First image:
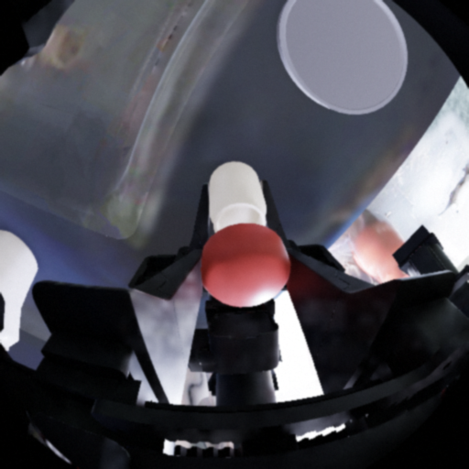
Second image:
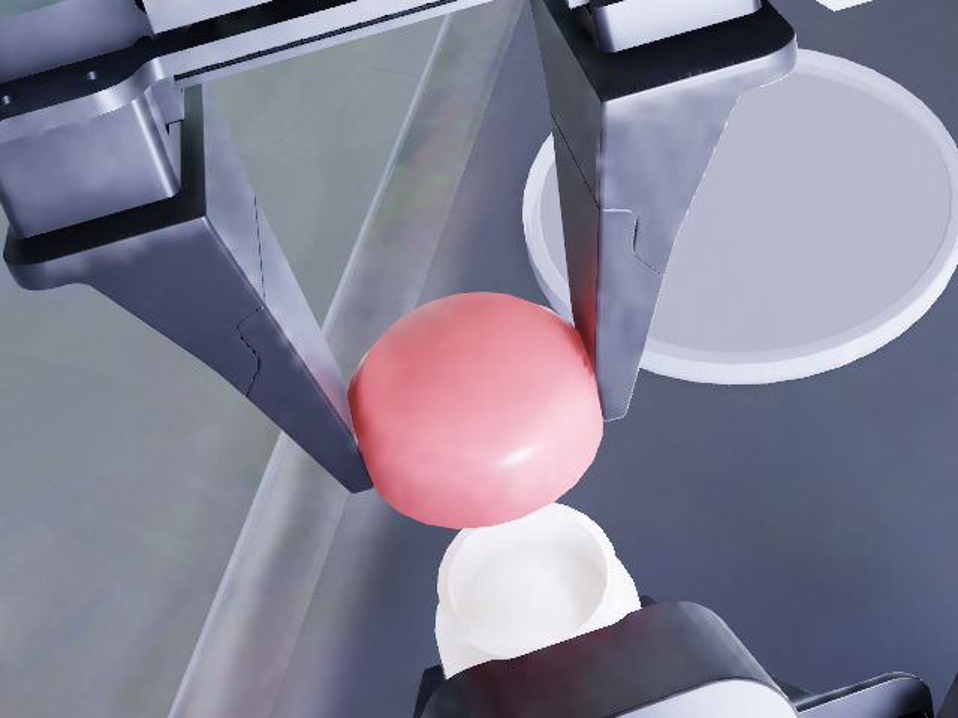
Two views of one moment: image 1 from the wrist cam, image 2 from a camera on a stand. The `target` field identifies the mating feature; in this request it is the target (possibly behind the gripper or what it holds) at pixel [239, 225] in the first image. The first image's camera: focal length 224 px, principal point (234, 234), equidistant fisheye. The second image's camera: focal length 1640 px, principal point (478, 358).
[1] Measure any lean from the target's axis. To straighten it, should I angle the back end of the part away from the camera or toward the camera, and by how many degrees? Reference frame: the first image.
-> Away from the camera, 6 degrees
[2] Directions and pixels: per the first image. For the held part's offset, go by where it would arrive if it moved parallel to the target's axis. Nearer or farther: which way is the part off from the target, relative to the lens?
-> Nearer
